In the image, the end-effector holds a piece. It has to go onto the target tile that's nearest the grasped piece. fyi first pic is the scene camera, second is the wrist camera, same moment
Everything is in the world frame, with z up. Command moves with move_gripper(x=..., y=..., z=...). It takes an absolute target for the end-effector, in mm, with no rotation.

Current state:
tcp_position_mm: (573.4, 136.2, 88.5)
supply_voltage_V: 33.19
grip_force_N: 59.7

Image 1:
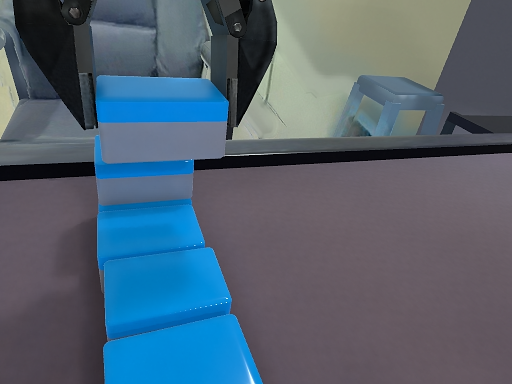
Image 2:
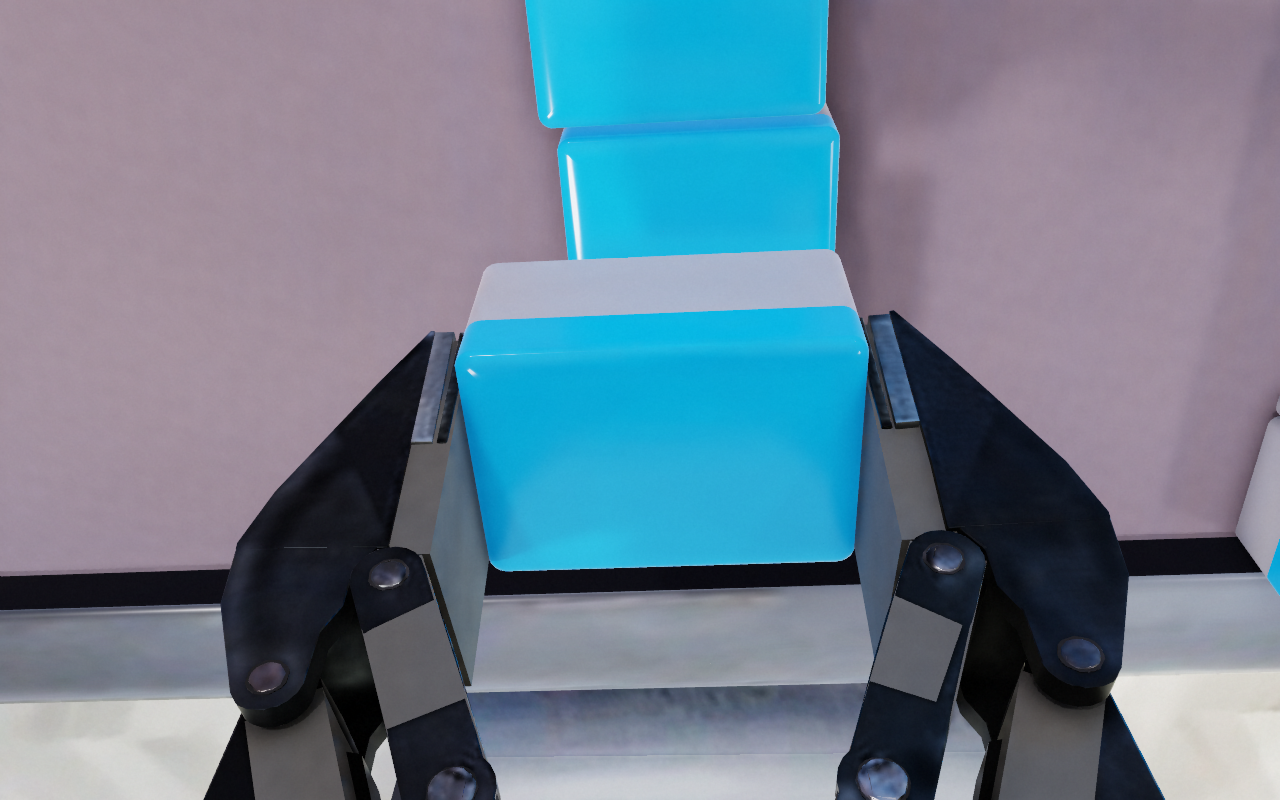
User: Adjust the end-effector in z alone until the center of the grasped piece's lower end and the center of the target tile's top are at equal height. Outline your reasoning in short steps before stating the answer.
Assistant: Now at (573.4, 136.2, 88.5)
Move by (0.0, 0.0, -46.2)
x: 573.4 + 0.0 = 573.4
y: 136.2 + 0.0 = 136.2
z: 88.5 - 46.2 = 42.3
So: move_gripper(x=573.4, y=136.2, z=42.3)
